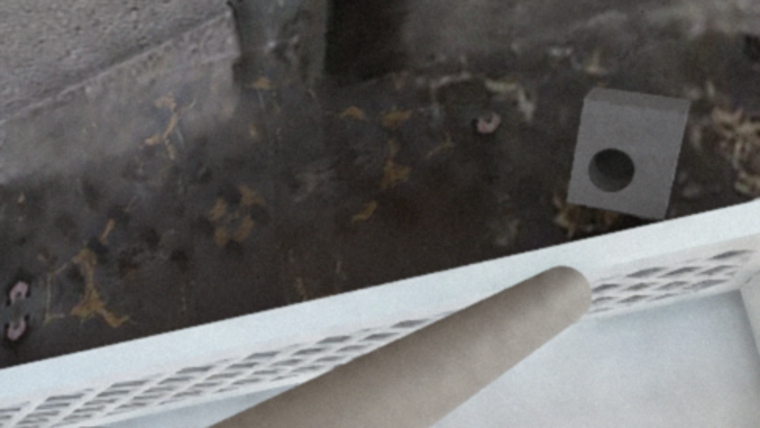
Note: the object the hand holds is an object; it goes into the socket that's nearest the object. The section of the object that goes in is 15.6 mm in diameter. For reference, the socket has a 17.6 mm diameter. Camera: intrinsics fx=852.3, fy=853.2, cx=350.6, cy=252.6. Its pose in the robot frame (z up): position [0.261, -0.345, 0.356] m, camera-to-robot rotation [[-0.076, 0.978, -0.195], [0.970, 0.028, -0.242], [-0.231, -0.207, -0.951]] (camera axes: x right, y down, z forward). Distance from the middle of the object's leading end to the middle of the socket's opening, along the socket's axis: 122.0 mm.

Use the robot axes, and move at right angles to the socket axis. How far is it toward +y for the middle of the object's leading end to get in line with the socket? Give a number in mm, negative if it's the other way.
-2.4
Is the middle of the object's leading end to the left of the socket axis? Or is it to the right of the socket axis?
Right
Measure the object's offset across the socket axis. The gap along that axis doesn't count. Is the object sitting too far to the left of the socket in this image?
No
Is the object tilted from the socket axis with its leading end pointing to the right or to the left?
Right
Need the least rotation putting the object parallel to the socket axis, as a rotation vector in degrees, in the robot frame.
[-4, 12, 5]
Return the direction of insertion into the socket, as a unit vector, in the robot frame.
[-0.52, 0.16, -0.84]
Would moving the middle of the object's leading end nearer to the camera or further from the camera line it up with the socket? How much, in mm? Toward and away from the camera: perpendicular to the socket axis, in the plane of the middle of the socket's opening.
1.9 mm nearer
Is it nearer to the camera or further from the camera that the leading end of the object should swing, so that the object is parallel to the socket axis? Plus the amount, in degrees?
9° nearer
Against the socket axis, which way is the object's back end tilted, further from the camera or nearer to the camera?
Nearer
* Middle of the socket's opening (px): [611, 170]
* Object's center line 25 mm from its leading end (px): [536, 310]
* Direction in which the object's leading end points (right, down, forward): [0.48, -0.12, 0.87]
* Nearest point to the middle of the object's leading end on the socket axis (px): [554, 282]
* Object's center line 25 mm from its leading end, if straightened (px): [545, 332]
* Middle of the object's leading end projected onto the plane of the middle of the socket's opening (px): [616, 178]
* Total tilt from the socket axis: 14°
